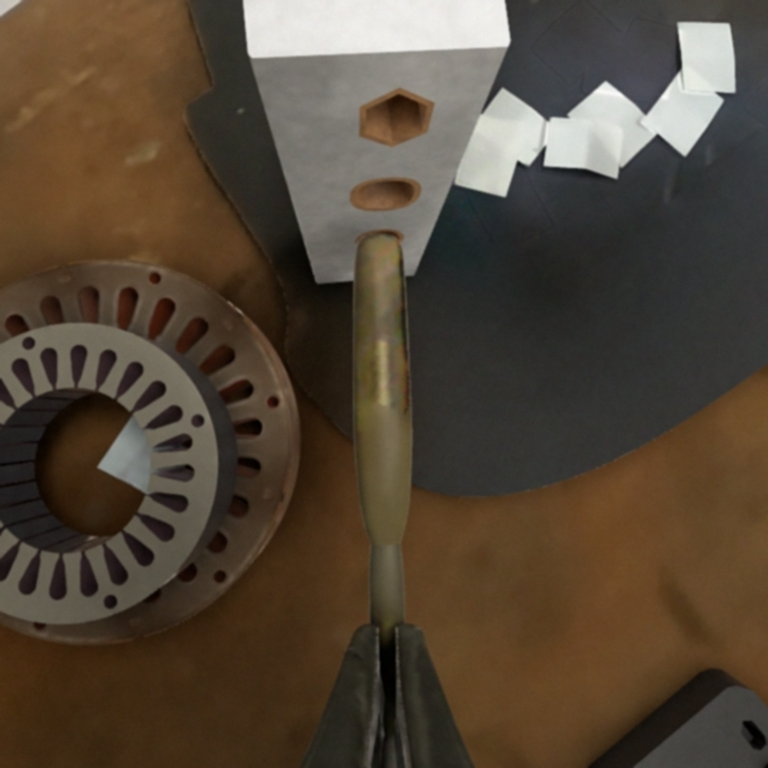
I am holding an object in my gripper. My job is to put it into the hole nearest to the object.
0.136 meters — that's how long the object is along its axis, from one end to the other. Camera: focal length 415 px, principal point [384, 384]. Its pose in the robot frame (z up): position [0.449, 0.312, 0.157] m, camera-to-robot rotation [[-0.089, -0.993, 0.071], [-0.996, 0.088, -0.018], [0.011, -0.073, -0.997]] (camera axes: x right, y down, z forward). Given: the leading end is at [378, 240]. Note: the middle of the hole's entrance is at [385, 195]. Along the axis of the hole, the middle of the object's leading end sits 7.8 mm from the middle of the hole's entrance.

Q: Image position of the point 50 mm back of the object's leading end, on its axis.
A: [382, 441]
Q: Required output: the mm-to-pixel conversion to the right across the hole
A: 4.3
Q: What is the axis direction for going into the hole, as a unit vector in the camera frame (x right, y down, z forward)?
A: [-0.11, -0.99, 0.07]
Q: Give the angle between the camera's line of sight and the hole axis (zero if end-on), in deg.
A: 62 degrees
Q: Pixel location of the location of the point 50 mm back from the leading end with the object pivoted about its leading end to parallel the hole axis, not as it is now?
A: [401, 440]
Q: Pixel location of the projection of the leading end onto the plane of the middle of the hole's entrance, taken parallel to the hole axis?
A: [375, 211]
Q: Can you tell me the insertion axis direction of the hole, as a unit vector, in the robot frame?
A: [1.00, 0.02, 0.00]
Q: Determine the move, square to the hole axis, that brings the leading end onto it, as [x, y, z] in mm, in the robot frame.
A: [0.1, -2.5, 7.0]
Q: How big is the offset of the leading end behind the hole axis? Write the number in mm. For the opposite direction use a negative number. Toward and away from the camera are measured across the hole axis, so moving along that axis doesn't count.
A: 6.9
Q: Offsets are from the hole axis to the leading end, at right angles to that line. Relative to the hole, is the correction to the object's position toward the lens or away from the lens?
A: Toward the lens
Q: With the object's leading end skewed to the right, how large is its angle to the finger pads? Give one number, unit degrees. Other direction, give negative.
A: -1
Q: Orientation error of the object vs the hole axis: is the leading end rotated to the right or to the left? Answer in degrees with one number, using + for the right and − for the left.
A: 5
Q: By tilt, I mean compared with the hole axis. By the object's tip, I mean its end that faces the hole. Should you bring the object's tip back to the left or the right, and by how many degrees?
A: The left, 5°
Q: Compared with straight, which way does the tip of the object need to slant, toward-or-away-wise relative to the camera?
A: Toward the camera
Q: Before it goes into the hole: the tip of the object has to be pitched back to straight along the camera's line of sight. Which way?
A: Toward the lens
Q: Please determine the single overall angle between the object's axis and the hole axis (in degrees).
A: 7 degrees
